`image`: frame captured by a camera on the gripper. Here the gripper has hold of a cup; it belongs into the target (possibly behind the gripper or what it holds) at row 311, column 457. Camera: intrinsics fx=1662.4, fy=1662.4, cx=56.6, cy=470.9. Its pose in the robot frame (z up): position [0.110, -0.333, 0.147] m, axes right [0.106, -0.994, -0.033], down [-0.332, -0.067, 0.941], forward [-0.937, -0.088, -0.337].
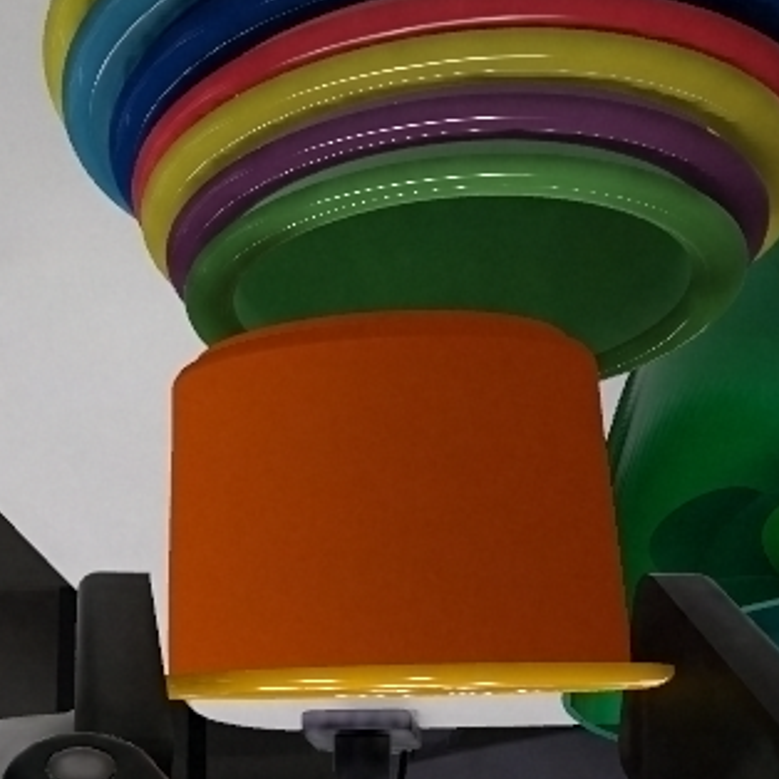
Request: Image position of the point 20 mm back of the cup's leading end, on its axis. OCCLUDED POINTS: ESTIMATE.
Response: (387, 551)
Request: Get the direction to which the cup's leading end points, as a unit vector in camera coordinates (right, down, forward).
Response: [-0.02, -0.99, 0.15]
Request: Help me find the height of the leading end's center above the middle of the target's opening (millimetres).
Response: 4.5
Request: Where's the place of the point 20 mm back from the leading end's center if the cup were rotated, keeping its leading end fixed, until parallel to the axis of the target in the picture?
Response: (384, 543)
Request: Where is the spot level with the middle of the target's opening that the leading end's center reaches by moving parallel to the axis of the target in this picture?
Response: (376, 314)
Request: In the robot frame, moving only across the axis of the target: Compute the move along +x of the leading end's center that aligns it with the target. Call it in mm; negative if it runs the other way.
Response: 2.2
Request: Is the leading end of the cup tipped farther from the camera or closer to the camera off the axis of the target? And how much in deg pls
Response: 11 degrees closer
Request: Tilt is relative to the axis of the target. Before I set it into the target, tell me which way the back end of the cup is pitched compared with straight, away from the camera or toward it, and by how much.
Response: Away from the camera by 11°
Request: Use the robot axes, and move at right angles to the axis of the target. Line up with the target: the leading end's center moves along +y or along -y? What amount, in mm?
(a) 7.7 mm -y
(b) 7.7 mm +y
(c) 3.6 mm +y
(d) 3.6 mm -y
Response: a
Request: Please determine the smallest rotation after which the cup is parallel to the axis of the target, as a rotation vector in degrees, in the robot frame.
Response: [-4, 11, 0]
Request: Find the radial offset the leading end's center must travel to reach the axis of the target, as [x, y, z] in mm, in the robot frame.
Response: [2.2, -7.7, 0.0]
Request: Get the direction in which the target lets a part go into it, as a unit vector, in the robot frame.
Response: [0.00, 0.00, -1.00]
